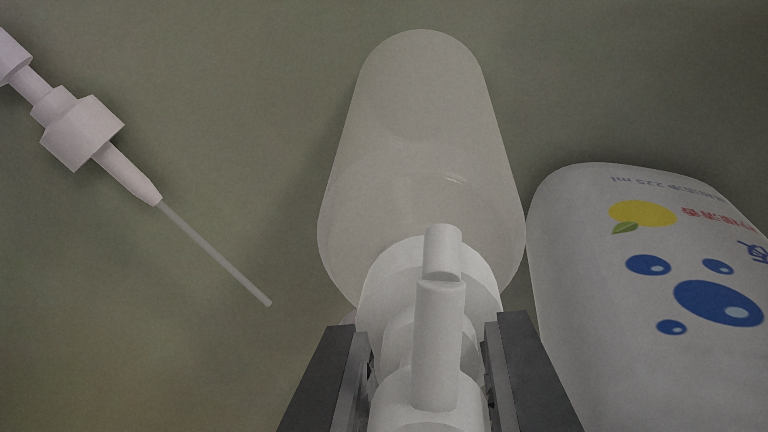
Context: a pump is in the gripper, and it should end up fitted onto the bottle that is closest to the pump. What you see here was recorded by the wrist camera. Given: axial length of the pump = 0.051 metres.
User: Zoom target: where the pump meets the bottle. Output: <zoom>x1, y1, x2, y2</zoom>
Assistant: <zoom>280, 72, 640, 432</zoom>
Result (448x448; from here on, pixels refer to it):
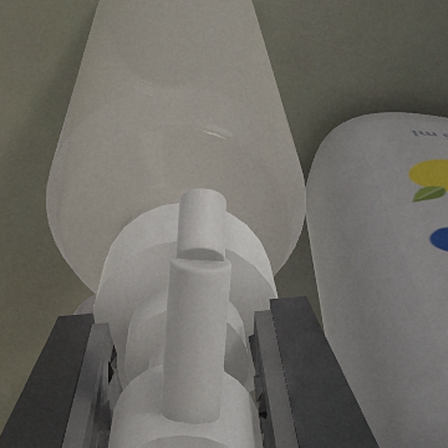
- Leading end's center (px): (186, 281)
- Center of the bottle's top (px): (175, 247)
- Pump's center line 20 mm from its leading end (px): (187, 341)
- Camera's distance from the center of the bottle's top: 13.6 cm
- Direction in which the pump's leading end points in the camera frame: [0.06, -0.26, 0.96]
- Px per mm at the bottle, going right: 6.2
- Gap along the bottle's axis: 12.1 mm
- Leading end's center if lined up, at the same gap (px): (175, 290)
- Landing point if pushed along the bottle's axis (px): (185, 238)
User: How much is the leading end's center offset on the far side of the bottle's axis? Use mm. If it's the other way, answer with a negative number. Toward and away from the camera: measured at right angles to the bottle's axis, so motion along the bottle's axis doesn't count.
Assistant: -1.7
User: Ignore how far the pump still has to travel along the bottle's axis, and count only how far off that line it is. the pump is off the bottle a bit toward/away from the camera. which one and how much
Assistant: toward, 1.7 mm
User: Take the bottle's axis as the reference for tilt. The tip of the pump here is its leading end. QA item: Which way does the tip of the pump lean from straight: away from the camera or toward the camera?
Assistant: The tip leans 13° away from the camera.
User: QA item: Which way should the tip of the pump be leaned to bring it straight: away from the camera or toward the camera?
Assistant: The tip should be leaned 13° toward the camera.
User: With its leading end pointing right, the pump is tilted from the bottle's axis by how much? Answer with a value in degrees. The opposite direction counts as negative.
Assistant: 0
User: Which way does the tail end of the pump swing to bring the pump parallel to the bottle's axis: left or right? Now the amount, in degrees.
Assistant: 0 degrees
